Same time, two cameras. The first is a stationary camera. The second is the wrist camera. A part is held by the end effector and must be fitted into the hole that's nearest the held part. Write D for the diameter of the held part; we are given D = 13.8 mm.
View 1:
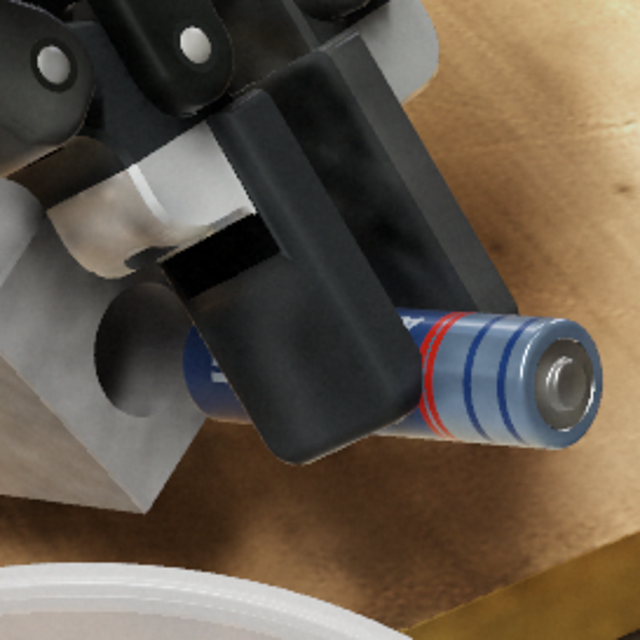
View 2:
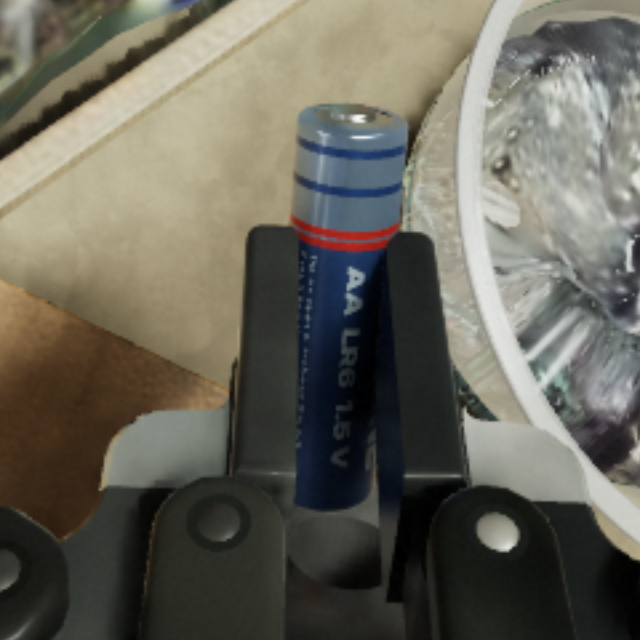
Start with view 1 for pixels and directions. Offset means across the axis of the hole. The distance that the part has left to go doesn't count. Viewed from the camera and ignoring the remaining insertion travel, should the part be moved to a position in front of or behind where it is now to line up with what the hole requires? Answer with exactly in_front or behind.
in_front
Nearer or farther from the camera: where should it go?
nearer
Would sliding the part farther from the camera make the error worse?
Yes
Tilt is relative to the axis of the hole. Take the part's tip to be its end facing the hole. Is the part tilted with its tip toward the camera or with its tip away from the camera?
It's tilted 3° with its tip toward the camera.
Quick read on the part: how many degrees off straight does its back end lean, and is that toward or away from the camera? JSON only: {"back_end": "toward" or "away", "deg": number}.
{"back_end": "away", "deg": 3}
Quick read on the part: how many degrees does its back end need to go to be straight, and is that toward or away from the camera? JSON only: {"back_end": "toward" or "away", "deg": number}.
{"back_end": "toward", "deg": 3}
